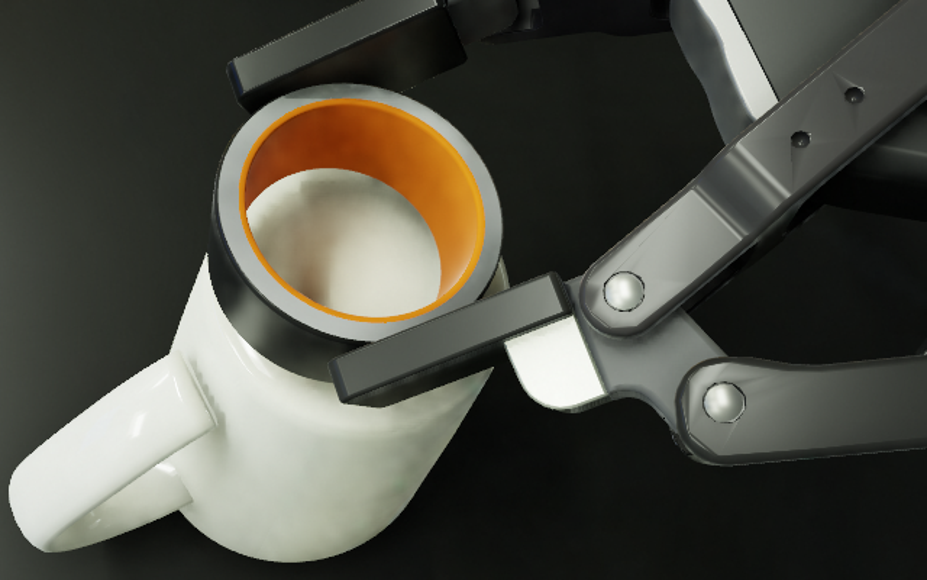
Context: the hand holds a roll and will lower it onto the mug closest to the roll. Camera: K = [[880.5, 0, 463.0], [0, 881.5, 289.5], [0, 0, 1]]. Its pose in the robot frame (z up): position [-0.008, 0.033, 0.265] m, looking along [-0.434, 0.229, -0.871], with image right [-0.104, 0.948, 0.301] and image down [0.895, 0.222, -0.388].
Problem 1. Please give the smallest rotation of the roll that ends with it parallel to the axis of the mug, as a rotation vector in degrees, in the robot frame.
[0, 0, 0]

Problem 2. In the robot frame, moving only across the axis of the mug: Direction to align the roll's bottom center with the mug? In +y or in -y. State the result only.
+y

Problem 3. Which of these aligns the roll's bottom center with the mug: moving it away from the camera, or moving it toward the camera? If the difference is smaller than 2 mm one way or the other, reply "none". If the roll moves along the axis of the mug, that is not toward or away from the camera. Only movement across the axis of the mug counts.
Away

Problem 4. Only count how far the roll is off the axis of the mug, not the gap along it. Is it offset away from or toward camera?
Toward

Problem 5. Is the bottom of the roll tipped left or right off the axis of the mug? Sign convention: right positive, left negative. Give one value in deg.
0

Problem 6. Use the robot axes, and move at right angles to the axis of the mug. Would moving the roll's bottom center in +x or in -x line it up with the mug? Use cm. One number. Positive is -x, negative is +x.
+0.23

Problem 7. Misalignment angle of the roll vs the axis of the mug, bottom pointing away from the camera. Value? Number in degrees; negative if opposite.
0

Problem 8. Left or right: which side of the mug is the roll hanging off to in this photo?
left

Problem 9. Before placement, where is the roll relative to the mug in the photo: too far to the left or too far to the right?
It's too far to the left.
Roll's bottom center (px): (340, 260)
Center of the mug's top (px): (368, 278)
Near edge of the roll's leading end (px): (286, 372)
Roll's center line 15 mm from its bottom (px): (356, 222)
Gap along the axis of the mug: 0.92 cm
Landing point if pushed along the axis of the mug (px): (331, 280)
